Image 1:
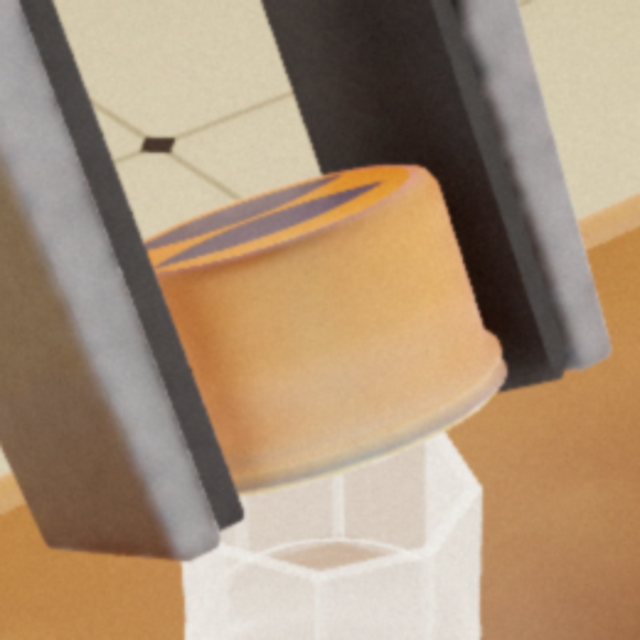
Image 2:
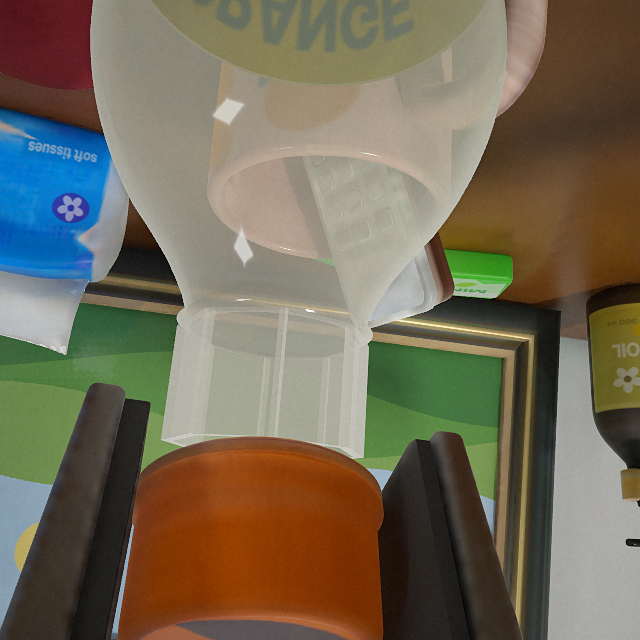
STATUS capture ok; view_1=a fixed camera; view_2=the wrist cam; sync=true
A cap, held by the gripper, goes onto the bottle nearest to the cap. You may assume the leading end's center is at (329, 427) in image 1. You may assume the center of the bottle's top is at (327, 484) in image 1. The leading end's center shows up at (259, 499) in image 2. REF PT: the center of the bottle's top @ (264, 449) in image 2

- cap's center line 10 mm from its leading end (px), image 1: (296, 324)
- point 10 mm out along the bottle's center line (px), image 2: (256, 524)

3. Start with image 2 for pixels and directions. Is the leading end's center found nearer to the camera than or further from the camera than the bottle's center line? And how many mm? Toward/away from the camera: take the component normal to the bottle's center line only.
0.5 mm further

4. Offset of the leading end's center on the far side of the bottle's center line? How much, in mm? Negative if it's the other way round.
0.5
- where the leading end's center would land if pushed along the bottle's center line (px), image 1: (331, 487)
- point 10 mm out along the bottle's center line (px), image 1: (323, 395)
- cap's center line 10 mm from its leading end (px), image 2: (255, 571)
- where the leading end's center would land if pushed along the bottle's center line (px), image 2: (263, 450)

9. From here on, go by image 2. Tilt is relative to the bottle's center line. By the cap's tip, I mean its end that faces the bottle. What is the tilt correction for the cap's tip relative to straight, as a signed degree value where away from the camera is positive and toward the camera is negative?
-24°

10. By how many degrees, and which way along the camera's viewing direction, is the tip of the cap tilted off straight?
24° away from the camera
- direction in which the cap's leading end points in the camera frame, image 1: [0.29, 0.89, 0.36]

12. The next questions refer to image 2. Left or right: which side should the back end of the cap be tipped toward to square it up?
Left

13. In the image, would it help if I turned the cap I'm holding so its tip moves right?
Yes
